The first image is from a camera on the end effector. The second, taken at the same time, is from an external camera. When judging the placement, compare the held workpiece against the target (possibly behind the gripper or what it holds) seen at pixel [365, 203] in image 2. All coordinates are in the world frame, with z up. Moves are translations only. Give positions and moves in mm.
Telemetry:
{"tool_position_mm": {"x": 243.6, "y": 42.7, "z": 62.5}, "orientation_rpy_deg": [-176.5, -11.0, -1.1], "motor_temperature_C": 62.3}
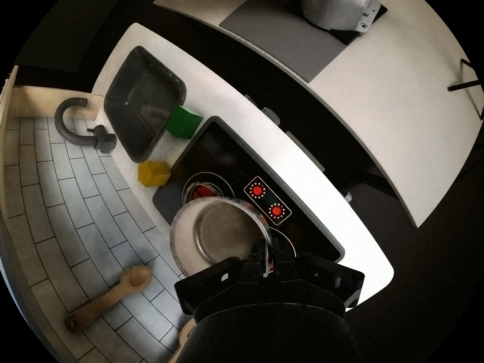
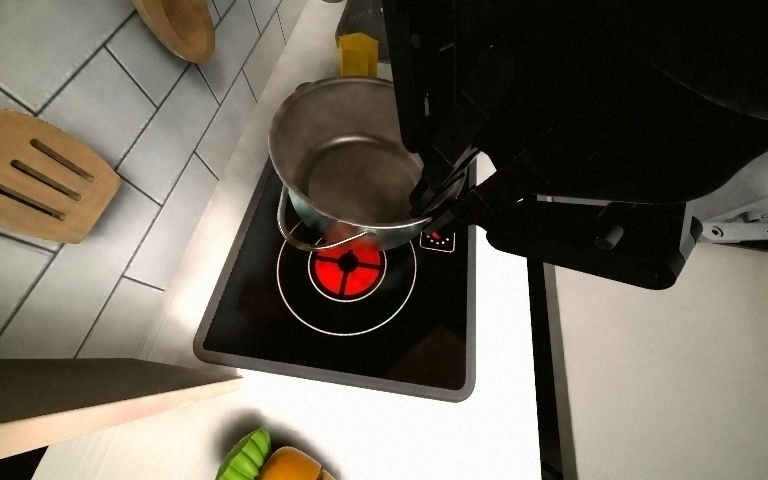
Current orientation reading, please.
[-176.5, -11.0, -1.1]

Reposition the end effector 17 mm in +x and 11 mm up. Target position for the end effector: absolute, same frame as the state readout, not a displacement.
{"x": 260.6, "y": 42.7, "z": 73.5}

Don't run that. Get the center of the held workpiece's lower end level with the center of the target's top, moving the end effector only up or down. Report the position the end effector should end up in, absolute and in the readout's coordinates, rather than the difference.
{"x": 243.6, "y": 42.7, "z": 41.2}
